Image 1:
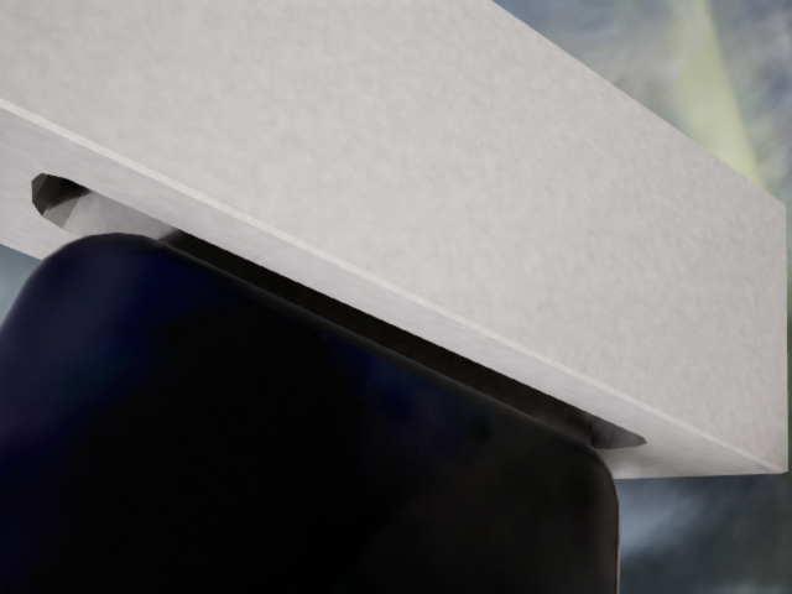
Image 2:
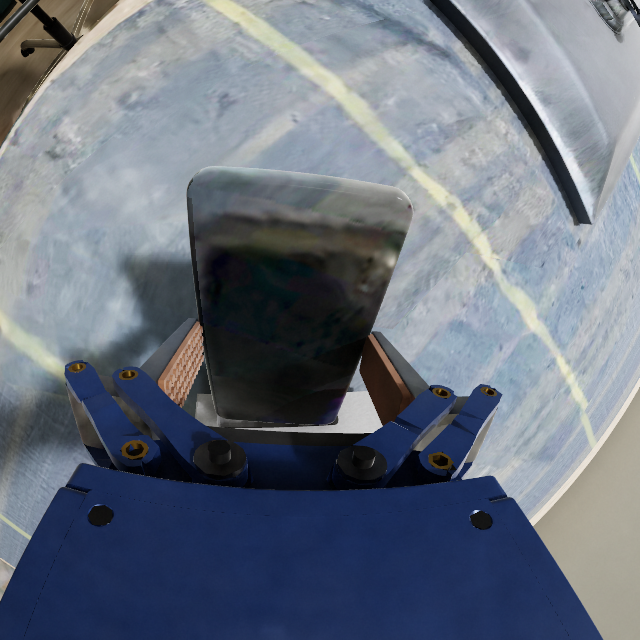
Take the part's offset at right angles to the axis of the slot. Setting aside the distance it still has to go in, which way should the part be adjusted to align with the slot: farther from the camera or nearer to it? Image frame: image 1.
Nearer
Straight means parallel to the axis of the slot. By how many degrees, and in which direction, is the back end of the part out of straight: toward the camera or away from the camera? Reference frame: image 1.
4.0°, toward the camera
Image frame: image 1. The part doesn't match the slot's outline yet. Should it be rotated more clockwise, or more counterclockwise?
It should be rotated more counterclockwise.
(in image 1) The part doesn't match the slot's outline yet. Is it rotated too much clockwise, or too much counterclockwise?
It's rotated too much clockwise.
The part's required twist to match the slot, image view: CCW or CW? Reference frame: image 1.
CCW
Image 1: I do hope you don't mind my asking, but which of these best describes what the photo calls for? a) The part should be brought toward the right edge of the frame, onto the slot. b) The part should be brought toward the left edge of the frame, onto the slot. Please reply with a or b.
b
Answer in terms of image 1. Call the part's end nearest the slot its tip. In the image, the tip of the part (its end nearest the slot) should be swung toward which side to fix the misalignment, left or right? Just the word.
right
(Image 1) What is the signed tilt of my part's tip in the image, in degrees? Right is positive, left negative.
-2.6°
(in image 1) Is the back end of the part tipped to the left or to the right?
right
